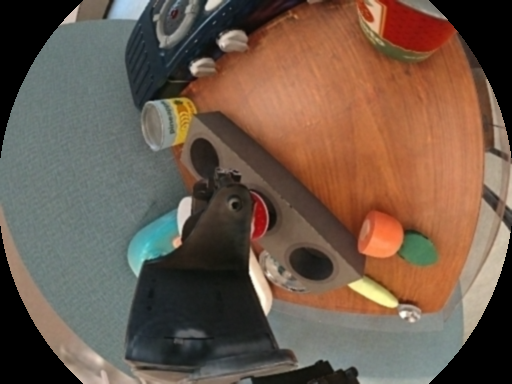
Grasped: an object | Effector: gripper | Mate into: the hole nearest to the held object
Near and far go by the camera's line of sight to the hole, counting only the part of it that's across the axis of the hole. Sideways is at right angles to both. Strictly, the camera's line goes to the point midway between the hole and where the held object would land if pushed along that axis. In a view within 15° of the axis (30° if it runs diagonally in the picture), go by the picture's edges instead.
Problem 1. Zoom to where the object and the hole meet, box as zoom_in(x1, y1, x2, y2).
zoom_in(220, 160, 320, 260)
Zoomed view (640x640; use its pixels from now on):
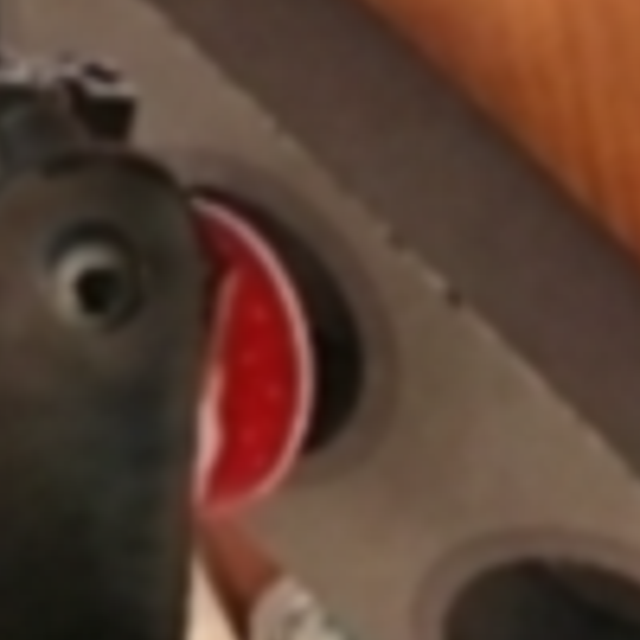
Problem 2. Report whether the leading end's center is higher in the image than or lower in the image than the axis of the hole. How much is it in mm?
Higher, 0.3 mm
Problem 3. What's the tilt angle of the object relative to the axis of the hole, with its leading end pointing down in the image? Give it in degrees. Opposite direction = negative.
19
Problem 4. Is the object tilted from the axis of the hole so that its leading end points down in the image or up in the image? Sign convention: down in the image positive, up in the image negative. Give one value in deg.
19
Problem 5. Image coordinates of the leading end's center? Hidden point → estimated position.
(190, 353)
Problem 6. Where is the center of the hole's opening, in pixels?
(223, 328)
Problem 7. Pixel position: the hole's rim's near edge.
(312, 249)
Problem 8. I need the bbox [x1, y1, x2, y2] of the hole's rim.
[100, 183, 362, 458]
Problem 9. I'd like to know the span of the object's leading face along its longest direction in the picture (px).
310 px
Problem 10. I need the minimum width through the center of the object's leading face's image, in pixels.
224 px
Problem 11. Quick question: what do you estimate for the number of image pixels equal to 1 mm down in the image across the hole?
6.8
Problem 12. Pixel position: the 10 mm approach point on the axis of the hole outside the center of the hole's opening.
(184, 362)
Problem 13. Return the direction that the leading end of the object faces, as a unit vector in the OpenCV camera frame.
[0.65, -0.07, 0.75]
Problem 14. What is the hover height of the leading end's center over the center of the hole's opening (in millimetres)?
8.4 mm
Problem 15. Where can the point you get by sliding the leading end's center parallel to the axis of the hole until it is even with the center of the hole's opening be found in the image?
(223, 325)
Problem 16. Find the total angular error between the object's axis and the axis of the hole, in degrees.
20°
